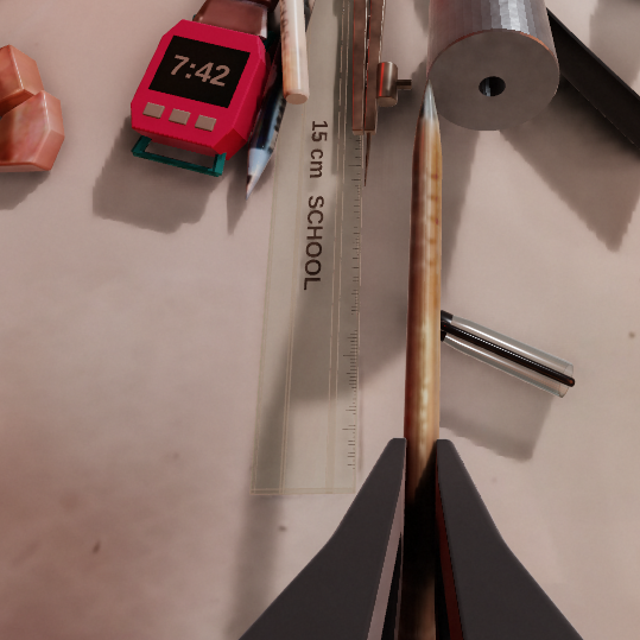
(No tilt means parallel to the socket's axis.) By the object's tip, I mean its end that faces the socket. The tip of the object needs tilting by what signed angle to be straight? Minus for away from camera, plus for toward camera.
-19°
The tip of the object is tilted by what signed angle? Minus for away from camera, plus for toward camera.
+19°
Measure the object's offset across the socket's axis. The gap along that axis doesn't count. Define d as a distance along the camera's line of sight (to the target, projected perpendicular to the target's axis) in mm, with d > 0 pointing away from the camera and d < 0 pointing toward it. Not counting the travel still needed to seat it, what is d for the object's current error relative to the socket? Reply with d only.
-6.2
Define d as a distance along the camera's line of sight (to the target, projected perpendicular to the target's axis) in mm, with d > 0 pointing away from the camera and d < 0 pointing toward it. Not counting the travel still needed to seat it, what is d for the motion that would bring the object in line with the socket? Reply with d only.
6.2
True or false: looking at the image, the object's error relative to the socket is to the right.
False
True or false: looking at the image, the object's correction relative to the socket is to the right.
True
